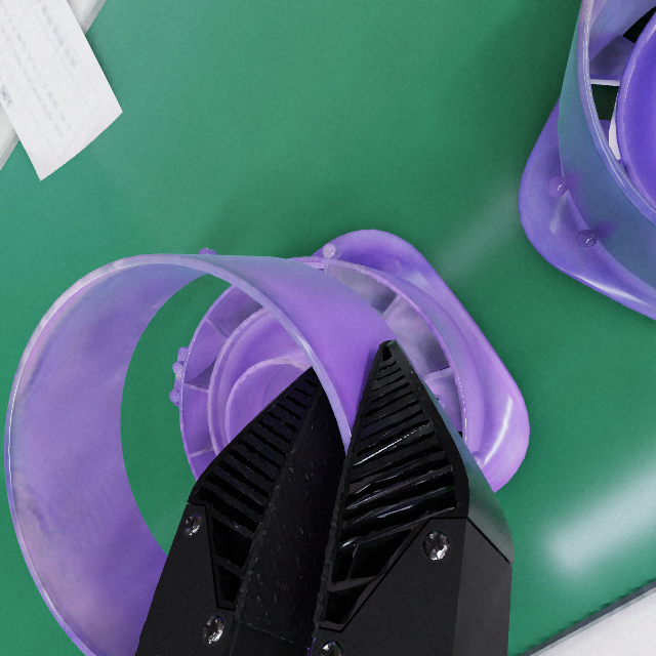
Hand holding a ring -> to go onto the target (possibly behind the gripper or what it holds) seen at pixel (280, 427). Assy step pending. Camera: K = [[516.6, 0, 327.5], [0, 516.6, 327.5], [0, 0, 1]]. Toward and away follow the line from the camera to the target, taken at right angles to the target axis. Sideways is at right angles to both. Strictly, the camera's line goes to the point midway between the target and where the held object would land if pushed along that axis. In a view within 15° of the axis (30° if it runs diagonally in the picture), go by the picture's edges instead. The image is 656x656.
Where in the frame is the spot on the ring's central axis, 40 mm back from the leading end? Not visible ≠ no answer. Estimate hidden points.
(174, 470)
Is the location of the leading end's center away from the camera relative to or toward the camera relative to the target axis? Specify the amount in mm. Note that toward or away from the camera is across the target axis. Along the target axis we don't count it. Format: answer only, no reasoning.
Away, 5.7 mm
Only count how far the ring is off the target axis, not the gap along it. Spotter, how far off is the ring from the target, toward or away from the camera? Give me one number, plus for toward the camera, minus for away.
-5.7 mm
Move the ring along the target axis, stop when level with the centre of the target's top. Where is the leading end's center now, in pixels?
(268, 432)
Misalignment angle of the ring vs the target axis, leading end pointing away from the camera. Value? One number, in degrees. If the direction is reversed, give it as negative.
1
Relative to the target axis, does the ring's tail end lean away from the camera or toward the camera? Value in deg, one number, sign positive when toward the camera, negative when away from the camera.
1
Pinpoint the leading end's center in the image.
(252, 439)
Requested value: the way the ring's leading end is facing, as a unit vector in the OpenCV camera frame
[0.41, -0.02, 0.91]
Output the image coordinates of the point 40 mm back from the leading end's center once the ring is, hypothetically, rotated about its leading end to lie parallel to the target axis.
(172, 471)
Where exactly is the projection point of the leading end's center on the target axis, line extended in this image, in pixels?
(265, 433)
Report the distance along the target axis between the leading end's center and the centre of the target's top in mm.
10.6 mm
